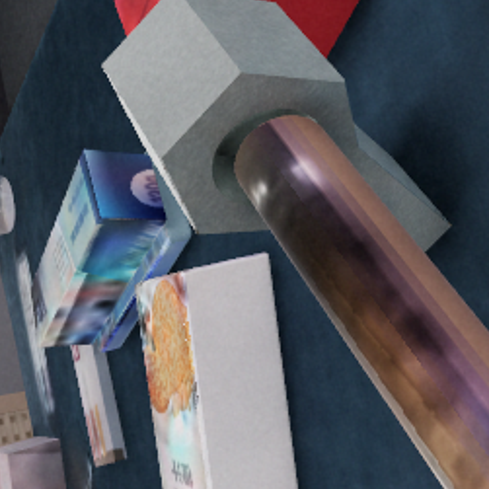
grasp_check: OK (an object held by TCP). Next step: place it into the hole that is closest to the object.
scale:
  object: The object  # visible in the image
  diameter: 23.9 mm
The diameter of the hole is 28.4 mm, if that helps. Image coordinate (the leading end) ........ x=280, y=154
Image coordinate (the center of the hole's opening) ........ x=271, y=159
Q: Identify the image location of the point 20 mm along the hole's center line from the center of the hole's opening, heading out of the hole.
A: x=308, y=209

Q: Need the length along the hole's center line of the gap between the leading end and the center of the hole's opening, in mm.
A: 0.4

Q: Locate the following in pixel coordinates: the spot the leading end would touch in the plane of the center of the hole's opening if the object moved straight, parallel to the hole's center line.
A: x=280, y=153

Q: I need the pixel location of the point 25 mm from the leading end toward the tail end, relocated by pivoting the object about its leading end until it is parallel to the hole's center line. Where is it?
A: x=328, y=218

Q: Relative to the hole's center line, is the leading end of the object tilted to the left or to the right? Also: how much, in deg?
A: 0.2° right

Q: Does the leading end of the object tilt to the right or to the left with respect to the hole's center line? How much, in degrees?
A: 0.2° right

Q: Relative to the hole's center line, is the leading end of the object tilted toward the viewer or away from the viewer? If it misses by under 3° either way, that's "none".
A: none

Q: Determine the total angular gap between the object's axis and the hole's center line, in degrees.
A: 0.9
